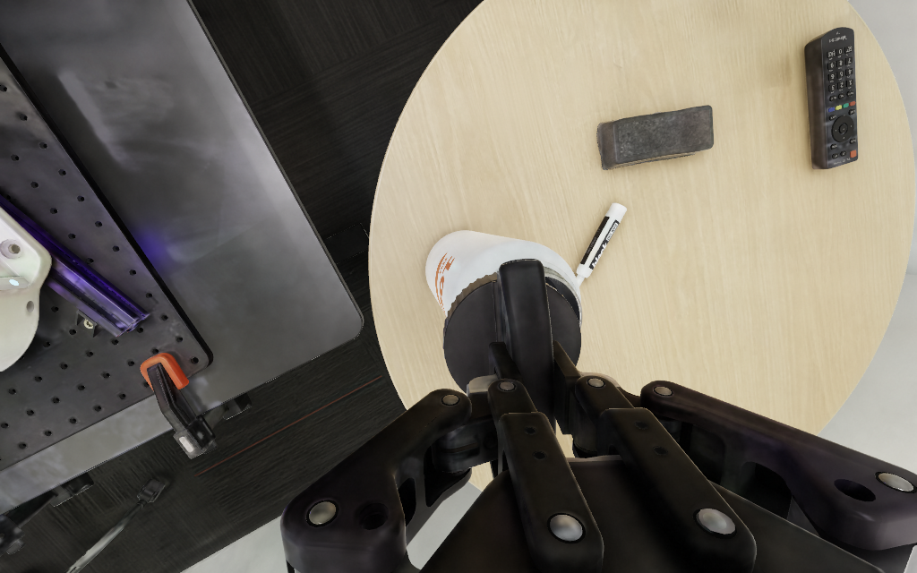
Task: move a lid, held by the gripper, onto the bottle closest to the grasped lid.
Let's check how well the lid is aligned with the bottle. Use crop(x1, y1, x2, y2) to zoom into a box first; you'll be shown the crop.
crop(330, 190, 680, 540)
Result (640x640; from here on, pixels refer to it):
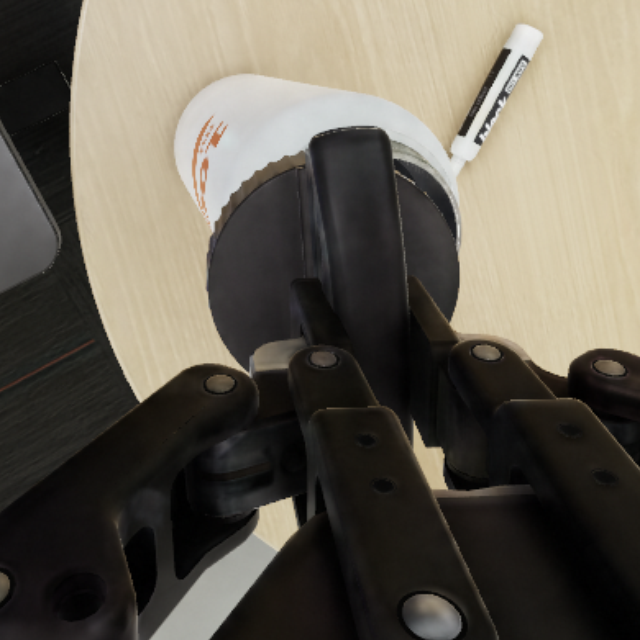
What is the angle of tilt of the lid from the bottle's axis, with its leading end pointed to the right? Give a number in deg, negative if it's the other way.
+7.6
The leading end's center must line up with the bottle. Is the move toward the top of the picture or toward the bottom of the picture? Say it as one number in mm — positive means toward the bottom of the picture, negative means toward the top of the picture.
-0.7
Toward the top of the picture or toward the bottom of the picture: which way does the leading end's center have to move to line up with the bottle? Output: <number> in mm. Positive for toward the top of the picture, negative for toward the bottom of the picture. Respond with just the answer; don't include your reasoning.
+0.7
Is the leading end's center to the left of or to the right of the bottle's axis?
Left
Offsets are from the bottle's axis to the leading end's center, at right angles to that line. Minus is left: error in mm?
-24.2 mm
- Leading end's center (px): [321, 261]
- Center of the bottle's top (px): [379, 240]
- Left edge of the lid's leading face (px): [206, 262]
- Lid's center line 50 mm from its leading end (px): [358, 326]
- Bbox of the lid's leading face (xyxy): [206, 148, 435, 367]
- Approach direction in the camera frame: [-0.18, -0.18, 0.97]
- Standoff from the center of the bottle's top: 15.9 mm
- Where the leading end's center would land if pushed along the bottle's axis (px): [306, 246]
